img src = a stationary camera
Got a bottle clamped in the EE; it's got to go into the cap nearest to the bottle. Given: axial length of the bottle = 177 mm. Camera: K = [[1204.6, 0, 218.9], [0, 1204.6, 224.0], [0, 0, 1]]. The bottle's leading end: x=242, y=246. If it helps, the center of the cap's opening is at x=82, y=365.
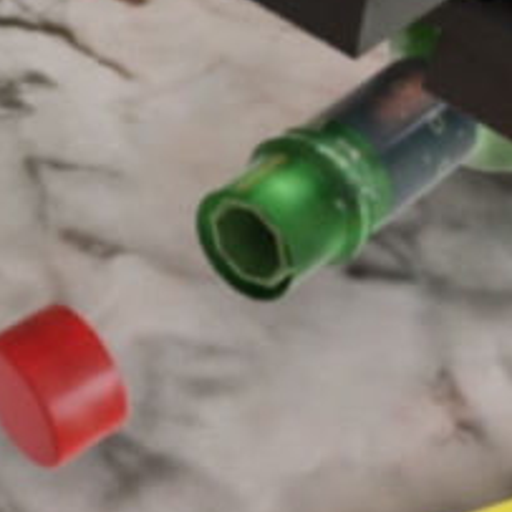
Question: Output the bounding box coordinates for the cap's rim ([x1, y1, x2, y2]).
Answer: [42, 305, 125, 424]
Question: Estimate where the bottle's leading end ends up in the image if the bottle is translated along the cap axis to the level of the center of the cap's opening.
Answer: x=83, y=342
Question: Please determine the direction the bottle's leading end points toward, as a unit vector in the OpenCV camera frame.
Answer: [-0.65, 0.46, -0.60]
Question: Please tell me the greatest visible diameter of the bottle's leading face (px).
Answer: 126 px
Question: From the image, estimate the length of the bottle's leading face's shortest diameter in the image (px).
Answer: 76 px
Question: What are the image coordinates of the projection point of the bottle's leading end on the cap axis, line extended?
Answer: x=239, y=269
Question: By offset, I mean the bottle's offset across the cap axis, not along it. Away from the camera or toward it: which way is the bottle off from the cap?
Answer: toward
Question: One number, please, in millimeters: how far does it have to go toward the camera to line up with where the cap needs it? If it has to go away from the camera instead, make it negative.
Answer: -5 mm
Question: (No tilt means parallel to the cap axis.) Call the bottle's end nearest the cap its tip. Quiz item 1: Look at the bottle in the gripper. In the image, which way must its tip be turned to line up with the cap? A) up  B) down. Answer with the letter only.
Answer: A
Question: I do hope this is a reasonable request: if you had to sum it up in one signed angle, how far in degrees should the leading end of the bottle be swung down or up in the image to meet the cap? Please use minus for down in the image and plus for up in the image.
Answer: +4°
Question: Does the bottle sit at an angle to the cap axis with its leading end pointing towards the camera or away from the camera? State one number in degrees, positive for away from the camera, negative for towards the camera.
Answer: -5
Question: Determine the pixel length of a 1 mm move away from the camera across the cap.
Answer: 2.4
